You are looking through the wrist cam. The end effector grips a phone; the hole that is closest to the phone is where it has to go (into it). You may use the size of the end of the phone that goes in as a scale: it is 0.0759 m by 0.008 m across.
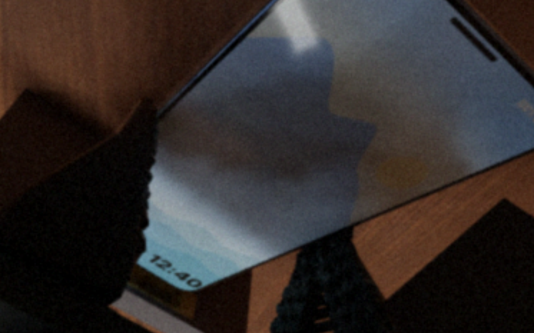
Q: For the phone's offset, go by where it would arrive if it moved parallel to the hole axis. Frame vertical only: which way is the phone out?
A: Toward the top
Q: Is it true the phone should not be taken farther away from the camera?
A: Yes
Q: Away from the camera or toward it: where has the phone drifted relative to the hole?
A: Away from it
